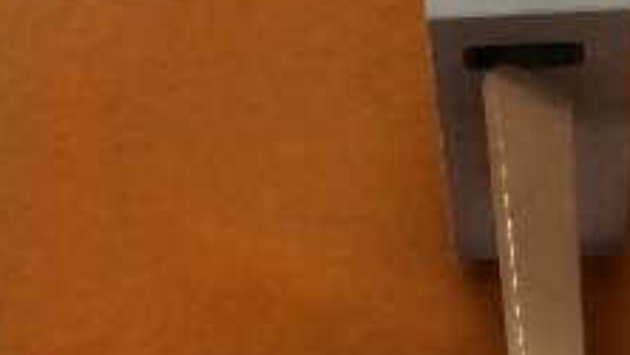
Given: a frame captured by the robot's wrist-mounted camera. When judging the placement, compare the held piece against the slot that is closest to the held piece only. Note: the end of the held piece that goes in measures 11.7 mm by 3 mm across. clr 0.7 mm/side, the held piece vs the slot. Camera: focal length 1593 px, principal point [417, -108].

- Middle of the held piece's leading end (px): [526, 77]
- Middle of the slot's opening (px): [523, 56]
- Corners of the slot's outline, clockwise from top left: [472, 48], [574, 43], [574, 63], [474, 68]
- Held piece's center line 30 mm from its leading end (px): [539, 260]
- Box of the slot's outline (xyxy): [472, 43, 574, 68]
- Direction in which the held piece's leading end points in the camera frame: [0.00, -0.60, 0.80]
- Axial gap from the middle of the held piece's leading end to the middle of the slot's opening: 3 mm
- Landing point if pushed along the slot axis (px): [525, 57]
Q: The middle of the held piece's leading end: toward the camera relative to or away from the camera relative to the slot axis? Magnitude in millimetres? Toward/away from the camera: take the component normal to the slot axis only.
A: 0 mm
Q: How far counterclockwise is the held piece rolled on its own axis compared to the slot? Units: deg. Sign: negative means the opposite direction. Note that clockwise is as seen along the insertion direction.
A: -28
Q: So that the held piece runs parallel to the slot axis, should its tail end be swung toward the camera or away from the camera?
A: Away
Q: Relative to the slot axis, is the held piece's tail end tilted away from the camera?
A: No
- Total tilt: 12°
